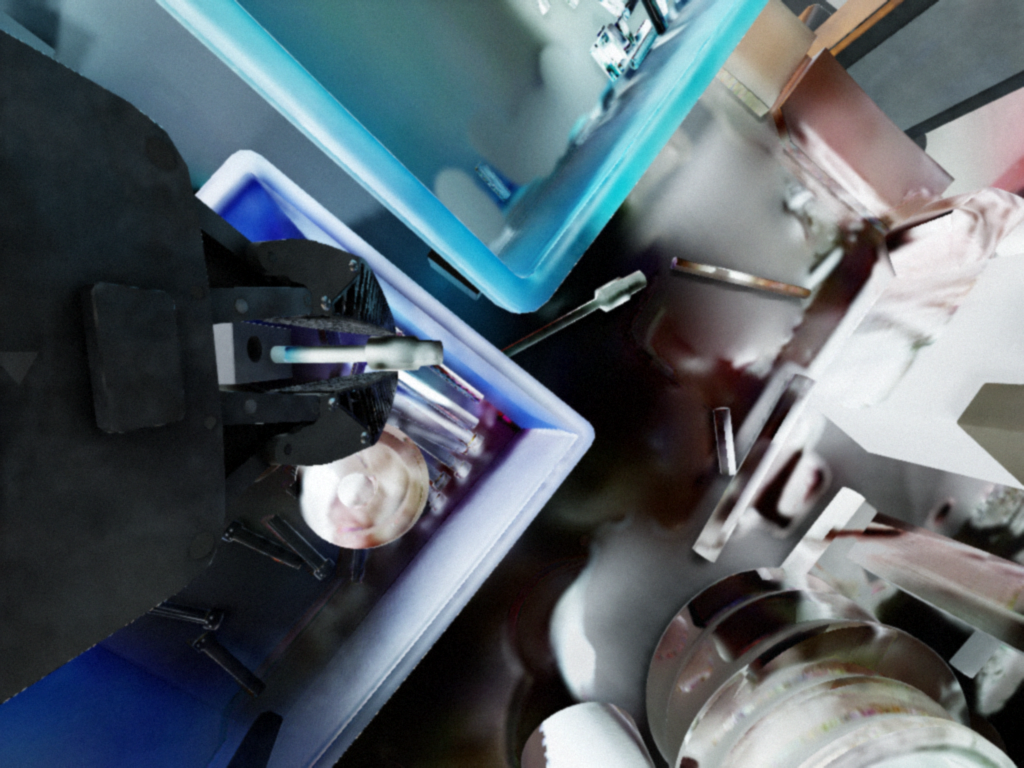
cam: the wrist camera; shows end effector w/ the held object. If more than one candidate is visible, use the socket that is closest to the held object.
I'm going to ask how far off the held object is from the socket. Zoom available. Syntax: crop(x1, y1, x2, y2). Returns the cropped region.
crop(200, 270, 340, 410)
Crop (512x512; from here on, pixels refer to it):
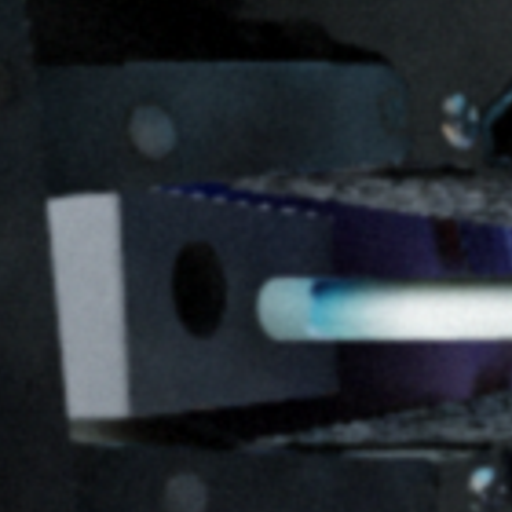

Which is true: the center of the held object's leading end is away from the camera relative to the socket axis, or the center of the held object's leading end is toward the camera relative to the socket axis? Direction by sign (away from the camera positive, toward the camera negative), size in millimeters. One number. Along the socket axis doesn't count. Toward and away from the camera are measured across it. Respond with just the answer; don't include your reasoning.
+15.7

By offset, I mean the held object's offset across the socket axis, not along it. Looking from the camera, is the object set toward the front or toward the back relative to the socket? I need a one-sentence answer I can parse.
It is set toward the back.

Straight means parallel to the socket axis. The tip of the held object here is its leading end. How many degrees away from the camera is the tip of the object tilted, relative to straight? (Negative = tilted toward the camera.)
11°

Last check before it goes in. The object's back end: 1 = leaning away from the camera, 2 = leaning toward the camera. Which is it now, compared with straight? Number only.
2

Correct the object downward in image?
No

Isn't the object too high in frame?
No
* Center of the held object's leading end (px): (279, 309)
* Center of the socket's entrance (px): (200, 289)
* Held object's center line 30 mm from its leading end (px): (480, 306)
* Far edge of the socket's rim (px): (227, 289)
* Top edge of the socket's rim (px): (197, 238)
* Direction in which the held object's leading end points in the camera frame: [-1.00, 0.01, 0.06]
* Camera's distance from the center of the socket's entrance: 22.2 cm
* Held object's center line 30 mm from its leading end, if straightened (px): (497, 309)
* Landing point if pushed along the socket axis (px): (261, 309)
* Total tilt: 11 degrees
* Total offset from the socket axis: 15.9 mm
